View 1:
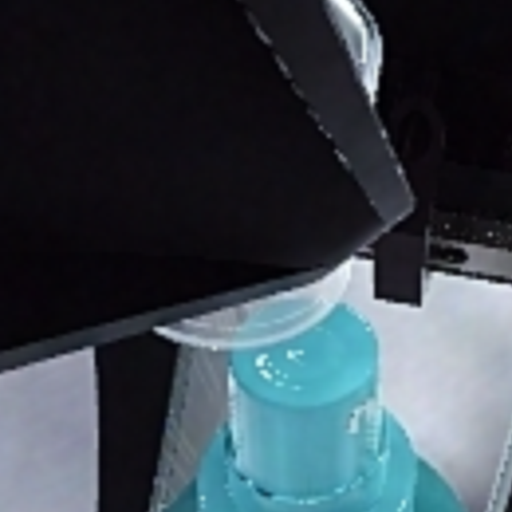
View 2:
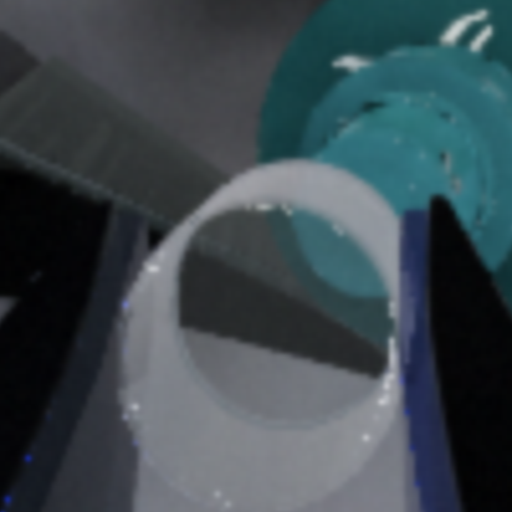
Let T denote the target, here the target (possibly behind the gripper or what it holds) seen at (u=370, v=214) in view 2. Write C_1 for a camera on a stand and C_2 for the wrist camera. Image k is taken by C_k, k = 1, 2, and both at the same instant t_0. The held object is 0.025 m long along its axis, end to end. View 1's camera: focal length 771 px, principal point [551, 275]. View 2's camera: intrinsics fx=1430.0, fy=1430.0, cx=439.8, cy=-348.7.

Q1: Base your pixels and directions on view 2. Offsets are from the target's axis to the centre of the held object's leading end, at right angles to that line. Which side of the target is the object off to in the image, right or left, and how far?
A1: Left, 4.4 mm

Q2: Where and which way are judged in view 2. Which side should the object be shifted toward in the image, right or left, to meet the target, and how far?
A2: Right, 4.4 mm

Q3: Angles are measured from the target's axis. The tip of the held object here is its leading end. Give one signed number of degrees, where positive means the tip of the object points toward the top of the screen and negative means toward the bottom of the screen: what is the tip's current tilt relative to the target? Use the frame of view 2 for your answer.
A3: -3

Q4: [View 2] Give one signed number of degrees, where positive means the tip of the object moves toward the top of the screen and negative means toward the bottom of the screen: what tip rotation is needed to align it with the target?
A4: 3

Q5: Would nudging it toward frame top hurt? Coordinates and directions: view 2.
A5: No

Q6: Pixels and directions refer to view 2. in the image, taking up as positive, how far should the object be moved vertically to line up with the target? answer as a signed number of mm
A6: +4.5 mm

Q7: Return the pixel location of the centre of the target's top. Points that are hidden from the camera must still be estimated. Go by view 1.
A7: [305, 346]

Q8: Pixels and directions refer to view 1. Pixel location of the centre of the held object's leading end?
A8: [234, 255]

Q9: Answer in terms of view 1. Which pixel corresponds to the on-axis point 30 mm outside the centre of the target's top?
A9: [290, 82]

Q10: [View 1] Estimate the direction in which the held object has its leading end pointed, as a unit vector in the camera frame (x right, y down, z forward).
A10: [-0.31, 0.62, 0.72]

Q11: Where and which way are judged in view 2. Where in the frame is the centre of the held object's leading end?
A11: [294, 291]

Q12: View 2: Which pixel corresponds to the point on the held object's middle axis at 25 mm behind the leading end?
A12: [259, 352]

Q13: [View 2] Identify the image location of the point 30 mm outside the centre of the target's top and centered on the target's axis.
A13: [289, 286]

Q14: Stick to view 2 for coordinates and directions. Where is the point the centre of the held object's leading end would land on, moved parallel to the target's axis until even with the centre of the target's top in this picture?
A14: [322, 266]

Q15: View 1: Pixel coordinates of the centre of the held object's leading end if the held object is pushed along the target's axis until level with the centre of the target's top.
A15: [244, 331]
